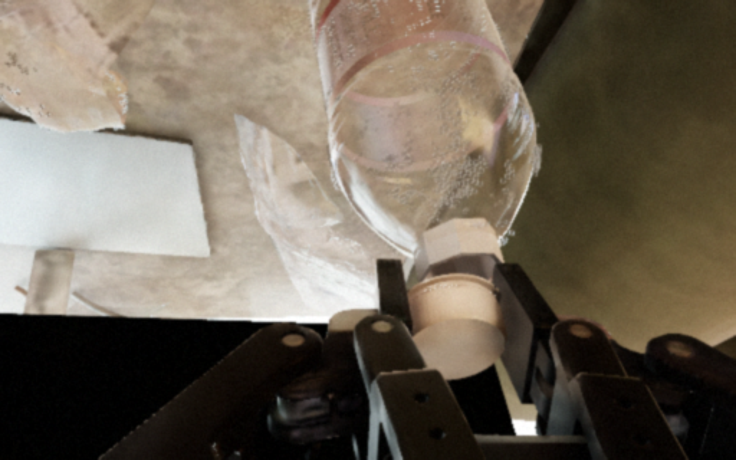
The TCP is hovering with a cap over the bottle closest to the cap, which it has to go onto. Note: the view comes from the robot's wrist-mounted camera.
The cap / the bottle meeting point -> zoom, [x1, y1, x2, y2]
[370, 200, 600, 430]
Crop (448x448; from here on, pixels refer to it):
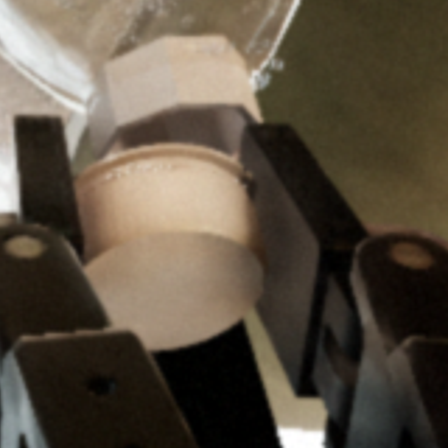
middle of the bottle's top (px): (179, 144)
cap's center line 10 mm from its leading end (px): (164, 271)
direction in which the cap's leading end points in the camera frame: [-0.08, -0.67, 0.74]
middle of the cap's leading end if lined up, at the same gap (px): (194, 205)
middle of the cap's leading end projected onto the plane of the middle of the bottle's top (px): (138, 154)
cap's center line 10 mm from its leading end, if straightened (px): (166, 280)
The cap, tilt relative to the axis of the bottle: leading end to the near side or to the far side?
far side
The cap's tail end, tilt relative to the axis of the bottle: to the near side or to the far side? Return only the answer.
near side
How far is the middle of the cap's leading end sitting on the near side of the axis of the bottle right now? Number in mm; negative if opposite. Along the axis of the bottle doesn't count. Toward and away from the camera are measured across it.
0
